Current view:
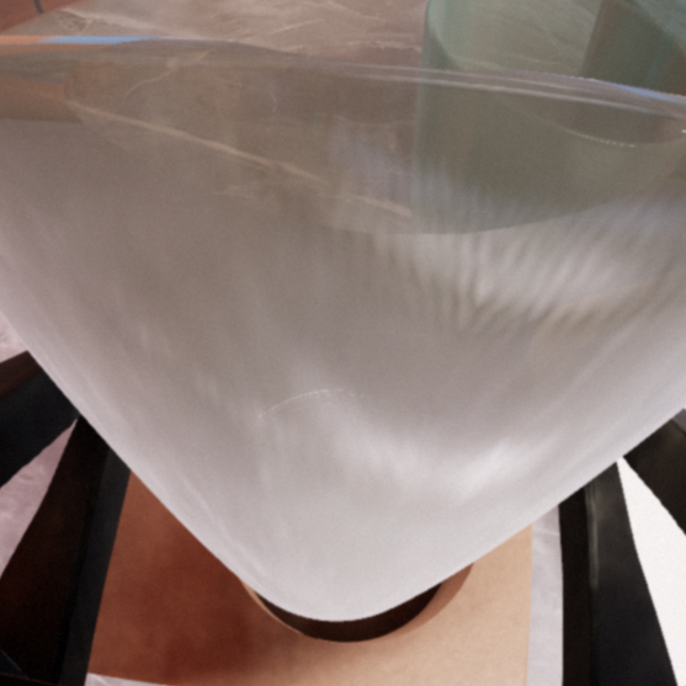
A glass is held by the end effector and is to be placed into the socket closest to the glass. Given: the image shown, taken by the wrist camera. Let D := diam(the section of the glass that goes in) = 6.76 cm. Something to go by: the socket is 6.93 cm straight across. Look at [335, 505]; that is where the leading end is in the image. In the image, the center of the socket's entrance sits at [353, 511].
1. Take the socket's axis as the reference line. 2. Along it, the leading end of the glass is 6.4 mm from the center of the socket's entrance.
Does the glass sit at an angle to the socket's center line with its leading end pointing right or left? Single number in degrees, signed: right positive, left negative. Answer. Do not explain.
-1
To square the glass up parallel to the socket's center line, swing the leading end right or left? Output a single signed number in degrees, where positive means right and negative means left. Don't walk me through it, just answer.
1
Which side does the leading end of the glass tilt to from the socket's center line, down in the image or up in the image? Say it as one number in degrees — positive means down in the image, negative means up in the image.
8
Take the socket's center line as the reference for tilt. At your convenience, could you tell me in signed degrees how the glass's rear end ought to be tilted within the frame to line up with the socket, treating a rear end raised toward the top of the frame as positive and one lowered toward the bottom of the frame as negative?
-8°
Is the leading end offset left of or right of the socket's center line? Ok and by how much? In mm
Left, 5 mm
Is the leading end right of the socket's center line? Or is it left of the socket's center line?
Left
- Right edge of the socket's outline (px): [482, 510]
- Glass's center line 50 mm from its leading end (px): [347, 409]
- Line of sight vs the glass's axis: 20°
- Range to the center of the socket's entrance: 16.4 cm
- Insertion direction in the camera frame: [0.00, 0.28, 0.96]
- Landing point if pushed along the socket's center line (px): [334, 510]
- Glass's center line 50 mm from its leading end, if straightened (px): [345, 446]
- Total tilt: 8°
